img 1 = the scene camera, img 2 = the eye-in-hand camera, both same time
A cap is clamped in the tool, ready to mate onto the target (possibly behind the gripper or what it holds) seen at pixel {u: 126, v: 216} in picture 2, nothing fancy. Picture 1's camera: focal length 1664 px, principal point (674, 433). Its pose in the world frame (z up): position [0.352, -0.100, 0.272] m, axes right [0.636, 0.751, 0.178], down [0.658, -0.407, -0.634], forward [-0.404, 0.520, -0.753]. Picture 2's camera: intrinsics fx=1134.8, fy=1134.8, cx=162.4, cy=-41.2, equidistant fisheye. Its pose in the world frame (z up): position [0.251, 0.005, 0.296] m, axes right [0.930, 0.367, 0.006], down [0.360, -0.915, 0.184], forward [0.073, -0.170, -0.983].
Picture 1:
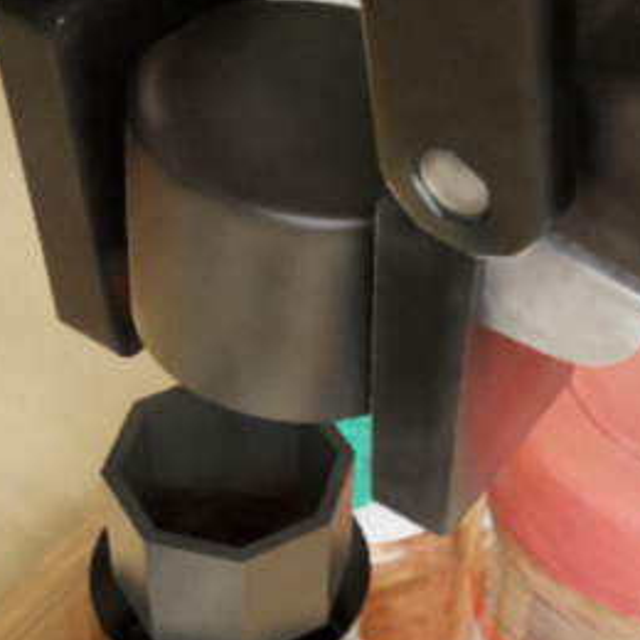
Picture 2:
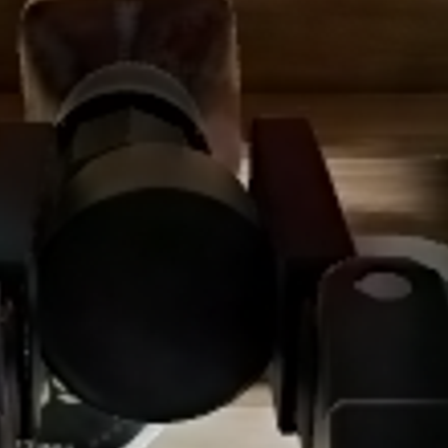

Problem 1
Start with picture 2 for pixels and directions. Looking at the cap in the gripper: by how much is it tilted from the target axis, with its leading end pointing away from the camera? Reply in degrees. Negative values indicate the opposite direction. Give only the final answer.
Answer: 5.1
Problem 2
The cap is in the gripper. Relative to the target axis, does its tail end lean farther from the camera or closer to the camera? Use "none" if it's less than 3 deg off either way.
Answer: Closer
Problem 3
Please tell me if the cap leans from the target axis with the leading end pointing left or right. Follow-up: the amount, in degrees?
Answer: 0.3 deg left
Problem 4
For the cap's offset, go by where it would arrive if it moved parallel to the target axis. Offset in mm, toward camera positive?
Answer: 4 mm
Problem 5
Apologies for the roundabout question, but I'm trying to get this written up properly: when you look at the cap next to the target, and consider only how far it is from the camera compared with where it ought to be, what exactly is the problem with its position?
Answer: It's too close to the camera
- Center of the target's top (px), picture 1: (231, 462)
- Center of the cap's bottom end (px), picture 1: (300, 305)
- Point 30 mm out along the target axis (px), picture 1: (222, 210)
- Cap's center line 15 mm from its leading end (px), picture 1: (314, 156)
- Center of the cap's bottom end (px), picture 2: (155, 247)
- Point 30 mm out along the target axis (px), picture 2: (119, 323)
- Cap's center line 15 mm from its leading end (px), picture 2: (156, 294)
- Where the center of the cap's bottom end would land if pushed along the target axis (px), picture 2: (155, 187)
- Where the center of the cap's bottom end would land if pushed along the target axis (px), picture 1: (298, 452)
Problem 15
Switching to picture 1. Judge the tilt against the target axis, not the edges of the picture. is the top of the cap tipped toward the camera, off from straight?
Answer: no
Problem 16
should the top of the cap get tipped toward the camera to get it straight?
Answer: yes
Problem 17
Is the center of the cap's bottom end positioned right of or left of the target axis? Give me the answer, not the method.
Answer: Right
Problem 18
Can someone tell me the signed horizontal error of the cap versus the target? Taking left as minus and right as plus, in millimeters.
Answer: +6 mm
